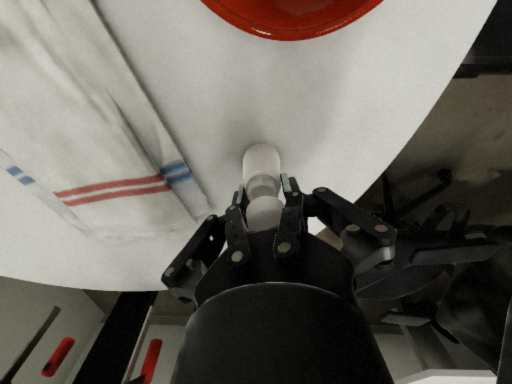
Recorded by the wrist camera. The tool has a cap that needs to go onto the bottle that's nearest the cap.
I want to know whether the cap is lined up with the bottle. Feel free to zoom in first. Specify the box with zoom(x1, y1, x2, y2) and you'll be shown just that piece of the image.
zoom(210, 160, 310, 260)
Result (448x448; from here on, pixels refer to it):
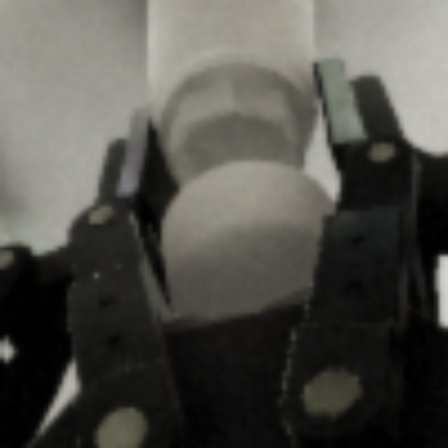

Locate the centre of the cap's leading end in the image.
[251, 238]

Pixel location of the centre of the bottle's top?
[236, 163]

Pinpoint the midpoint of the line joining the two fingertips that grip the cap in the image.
[245, 109]

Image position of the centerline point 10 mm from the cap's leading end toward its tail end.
[254, 276]

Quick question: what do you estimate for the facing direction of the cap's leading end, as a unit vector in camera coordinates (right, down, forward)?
[0.00, -0.55, 0.83]

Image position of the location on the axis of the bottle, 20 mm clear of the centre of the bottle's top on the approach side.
[240, 231]

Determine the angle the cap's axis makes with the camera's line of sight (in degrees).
40 deg

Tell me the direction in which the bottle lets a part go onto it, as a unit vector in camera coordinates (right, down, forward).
[-0.01, -0.60, 0.80]

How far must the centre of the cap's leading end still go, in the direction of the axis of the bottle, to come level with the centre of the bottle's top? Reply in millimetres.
21 mm

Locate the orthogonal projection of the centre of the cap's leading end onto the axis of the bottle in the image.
[240, 236]

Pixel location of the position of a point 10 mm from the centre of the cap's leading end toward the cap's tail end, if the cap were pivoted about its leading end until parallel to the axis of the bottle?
[254, 278]

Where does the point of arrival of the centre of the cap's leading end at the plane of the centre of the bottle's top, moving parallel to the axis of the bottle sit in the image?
[245, 164]

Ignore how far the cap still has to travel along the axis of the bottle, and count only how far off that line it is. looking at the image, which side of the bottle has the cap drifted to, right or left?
right

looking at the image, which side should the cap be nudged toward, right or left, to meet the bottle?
left
